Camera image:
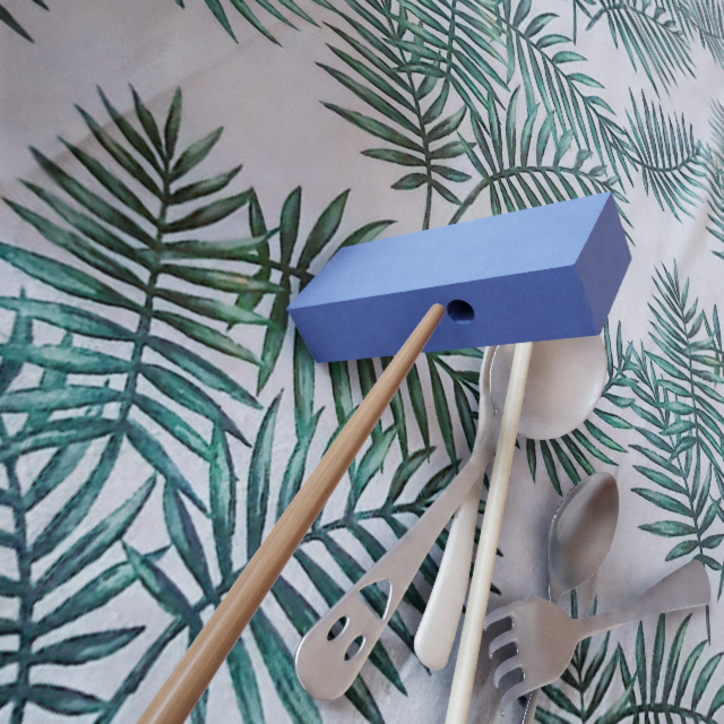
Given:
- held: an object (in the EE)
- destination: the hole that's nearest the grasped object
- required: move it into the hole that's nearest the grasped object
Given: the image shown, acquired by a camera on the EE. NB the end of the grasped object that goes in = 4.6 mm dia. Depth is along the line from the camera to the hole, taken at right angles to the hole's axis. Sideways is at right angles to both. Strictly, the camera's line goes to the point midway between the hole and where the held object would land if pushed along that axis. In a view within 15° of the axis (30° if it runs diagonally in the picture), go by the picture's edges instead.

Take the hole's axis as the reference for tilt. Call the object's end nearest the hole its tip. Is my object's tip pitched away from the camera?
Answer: Yes.
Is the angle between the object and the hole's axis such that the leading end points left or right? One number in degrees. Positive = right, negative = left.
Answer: -0.2
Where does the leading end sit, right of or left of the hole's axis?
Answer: Left
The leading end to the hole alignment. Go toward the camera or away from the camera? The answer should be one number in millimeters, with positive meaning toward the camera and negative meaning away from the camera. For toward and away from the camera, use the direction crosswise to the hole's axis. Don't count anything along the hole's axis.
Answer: -0.6
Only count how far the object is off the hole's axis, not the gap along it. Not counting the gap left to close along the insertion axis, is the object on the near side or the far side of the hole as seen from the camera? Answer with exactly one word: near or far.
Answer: near
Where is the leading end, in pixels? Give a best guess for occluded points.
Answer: [439, 308]
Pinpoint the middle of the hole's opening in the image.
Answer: [460, 311]
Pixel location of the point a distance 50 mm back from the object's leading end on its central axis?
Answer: [354, 434]
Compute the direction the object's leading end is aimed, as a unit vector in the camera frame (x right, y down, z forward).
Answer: [0.41, -0.56, 0.72]
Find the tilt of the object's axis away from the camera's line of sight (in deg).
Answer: 37.6°
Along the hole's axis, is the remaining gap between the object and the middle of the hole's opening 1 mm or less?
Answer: No
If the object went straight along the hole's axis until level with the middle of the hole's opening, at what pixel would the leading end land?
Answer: [445, 299]
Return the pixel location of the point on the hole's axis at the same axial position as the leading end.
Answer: [454, 320]
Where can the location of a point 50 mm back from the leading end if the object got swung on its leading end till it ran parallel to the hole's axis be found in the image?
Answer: [347, 443]
